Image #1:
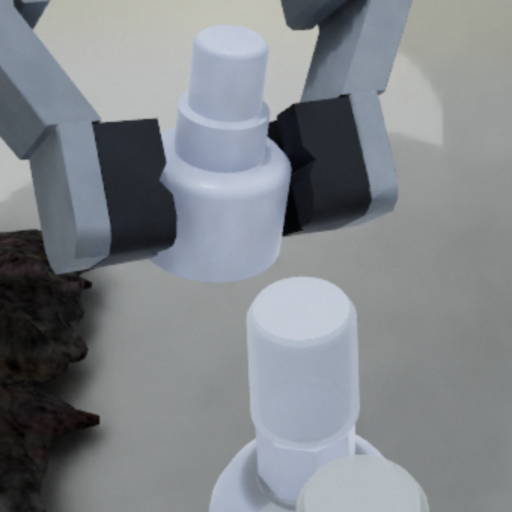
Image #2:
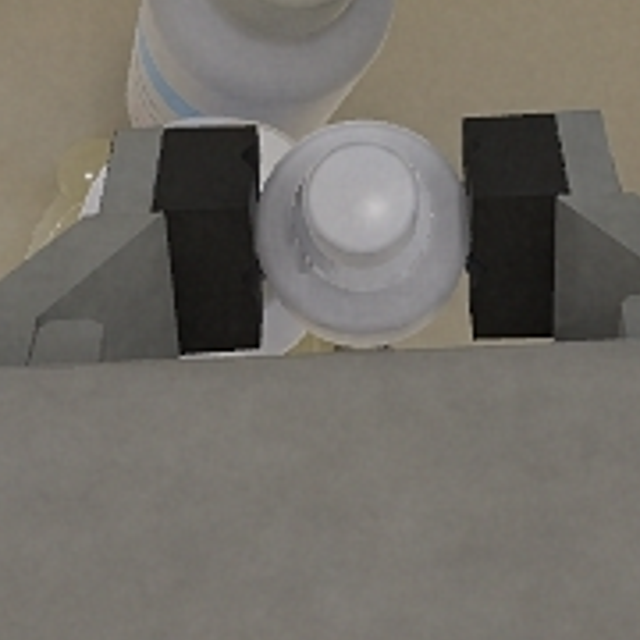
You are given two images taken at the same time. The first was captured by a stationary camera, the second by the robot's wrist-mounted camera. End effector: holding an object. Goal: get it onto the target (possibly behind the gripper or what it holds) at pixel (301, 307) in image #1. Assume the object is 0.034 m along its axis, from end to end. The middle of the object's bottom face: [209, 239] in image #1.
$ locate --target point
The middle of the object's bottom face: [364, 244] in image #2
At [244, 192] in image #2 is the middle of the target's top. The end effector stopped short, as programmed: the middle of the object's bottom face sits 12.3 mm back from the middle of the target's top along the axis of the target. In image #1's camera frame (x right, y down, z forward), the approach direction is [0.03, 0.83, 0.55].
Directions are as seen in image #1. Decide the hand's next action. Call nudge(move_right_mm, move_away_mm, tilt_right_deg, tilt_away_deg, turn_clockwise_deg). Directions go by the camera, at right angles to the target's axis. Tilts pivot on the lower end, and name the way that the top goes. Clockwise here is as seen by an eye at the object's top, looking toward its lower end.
nudge(13.6, -2.7, -9, -3, 0)
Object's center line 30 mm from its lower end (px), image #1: [229, 63]
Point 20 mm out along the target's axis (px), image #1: [297, 203]
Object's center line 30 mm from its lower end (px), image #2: [361, 202]
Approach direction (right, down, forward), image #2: [-0.21, 0.26, 0.94]
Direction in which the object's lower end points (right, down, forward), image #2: [-0.04, 0.27, 0.96]
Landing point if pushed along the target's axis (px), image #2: [347, 257]
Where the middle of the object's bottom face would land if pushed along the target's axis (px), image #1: [214, 301]

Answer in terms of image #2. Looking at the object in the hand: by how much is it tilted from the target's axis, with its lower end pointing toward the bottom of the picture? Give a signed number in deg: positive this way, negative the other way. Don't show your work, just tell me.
0

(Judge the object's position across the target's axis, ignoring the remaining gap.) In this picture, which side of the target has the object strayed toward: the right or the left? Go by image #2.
It has strayed toward the right.
